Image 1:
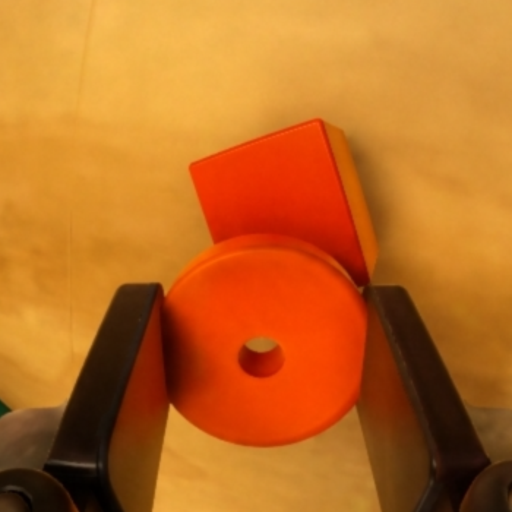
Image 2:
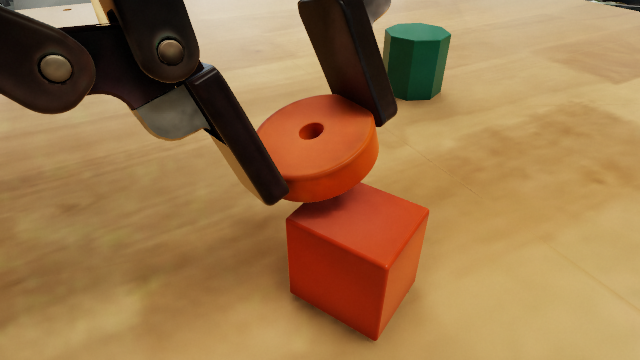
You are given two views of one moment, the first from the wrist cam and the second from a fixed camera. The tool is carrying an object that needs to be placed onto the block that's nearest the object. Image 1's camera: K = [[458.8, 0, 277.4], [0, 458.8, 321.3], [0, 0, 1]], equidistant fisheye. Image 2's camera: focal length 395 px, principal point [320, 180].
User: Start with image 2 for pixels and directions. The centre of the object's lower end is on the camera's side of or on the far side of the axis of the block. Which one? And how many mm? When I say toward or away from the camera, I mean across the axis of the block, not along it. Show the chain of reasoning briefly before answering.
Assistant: Image 2: leading end at [318, 156], block at [358, 212]
Image 1: leading end at [263, 333], block at [275, 222]
Let g be the gap along the axis, d the offset away from image 2's camera, and s the offset to the right in image 2
s ≈ -12.3 mm
In image 2 it looks 15.8 mm out along the axis: 0.76 g + 0.65 d + 0.05 s = 15.8
In image 1 it looks 11.7 mm out along the axis: 0.29 g + 0.91 d + 0.31 s = 11.7
Solving: g = 9.6 mm, d = 14.0 mm
So: 14.0 mm to the far side

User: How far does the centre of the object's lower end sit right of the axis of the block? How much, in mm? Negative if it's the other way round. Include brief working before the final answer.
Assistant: Leading end at [318, 156], block at [358, 212]
Gap along the axis ≈ 9.5 mm
Pushed straight on, it lands at [318, 182]
Its miss has a component of 40.9 px left
Scale that way ≈ 3.31 px/mm
Offset = 40.9 / 3.31 = 12.4 mm
So: -12.4

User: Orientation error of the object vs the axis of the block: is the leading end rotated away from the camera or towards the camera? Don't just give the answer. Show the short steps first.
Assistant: Leading end at [318, 156]
10 mm back along its center line: [309, 131]
If it were straight, that would be at [318, 127]
The difference has a component of 2.9 px towards the camera
At about 1.71 px/mm, that's 2.9 / 1.71 = 1.7 mm
Its rear end leans asin(1.7 / 10) = 10° that way, so its leading end points away from the camera
So: away

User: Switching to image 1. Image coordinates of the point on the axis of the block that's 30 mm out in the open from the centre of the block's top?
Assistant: [215, 256]

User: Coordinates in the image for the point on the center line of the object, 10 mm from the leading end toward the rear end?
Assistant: [264, 359]

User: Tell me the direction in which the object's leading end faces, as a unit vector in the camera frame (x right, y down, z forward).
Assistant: [-0.04, -0.38, 0.92]

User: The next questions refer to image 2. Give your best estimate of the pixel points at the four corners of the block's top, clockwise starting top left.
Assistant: [282, 218], [336, 170], [431, 206], [388, 268]

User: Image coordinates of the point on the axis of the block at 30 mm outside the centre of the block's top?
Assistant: [365, 118]

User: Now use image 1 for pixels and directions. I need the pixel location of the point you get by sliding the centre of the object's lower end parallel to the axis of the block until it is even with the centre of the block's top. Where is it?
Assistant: [276, 316]
